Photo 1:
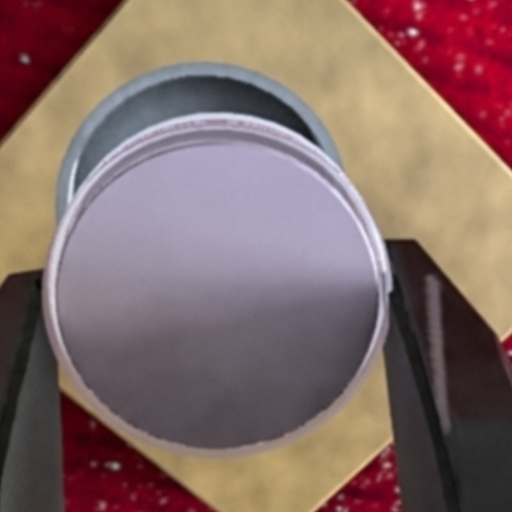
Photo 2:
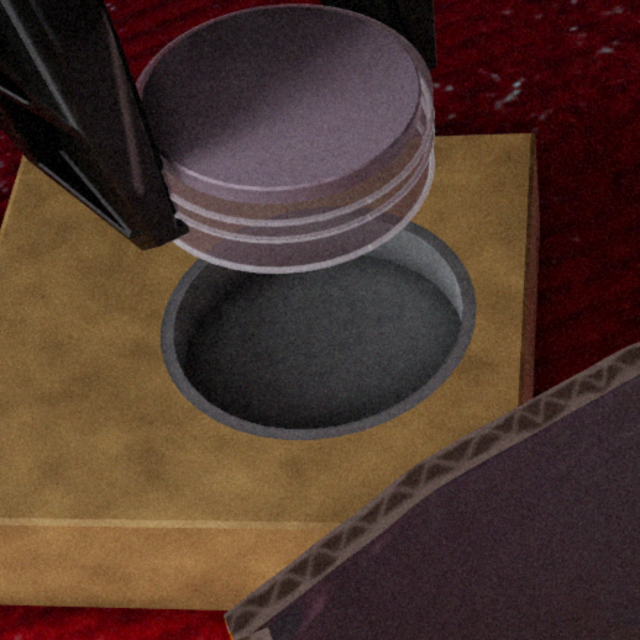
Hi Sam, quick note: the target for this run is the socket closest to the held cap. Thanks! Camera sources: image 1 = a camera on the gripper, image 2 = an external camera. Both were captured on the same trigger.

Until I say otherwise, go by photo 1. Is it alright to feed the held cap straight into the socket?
No. Tilt the held cap's back end 3° right and 3° to the far side, pivoting on its leading end. Then push it straight in.

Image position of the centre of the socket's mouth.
(202, 211)

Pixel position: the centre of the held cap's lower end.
(216, 268)

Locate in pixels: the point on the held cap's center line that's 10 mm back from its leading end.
(216, 294)

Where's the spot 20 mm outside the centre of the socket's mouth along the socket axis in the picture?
(208, 251)

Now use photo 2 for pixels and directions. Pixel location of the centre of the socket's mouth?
(316, 317)

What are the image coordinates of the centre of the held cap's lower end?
(286, 173)

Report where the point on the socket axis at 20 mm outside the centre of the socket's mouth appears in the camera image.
(297, 215)

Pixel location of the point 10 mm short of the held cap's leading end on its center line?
(281, 114)

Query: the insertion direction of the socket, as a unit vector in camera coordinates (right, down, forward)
[0.17, 0.65, 0.74]

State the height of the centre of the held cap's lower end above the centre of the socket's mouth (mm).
28.4

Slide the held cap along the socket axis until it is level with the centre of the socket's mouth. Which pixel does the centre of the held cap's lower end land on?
(314, 320)

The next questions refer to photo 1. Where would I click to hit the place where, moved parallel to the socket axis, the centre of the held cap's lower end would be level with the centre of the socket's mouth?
(206, 208)

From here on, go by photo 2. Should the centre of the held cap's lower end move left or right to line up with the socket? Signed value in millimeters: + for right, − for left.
0.3
